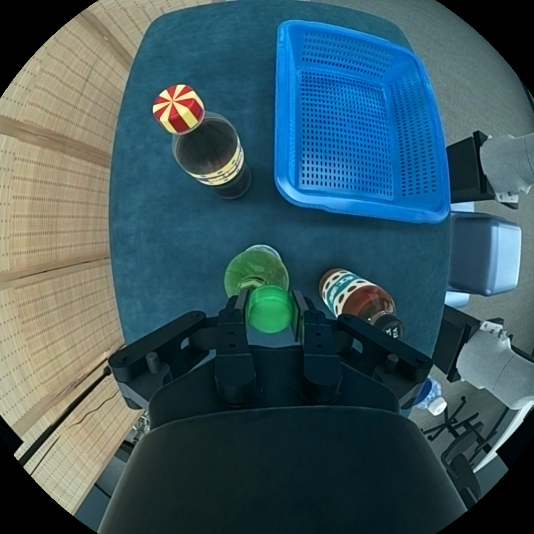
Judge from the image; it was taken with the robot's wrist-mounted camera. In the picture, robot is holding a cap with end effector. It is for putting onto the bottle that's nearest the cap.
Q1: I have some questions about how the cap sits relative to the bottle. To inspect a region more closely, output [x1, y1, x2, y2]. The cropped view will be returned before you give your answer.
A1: [200, 230, 330, 360]
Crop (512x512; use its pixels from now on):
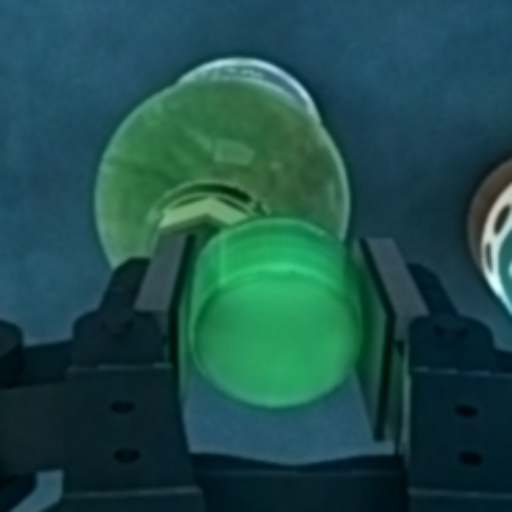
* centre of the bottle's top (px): (202, 277)
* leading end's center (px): (275, 286)
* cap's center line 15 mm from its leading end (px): (276, 332)
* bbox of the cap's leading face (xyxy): [192, 212, 357, 352]
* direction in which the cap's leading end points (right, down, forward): [0.00, -0.38, 0.93]
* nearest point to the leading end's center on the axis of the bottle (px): (200, 285)
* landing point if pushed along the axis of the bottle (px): (275, 278)
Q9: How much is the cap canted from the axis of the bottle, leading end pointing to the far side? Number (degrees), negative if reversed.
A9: -13
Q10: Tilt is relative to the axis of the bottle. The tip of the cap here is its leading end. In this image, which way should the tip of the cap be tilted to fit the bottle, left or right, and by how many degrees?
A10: Right, 2 degrees
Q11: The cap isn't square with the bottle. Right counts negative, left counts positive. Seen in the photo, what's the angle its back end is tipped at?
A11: -2°
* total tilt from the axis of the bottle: 13 degrees
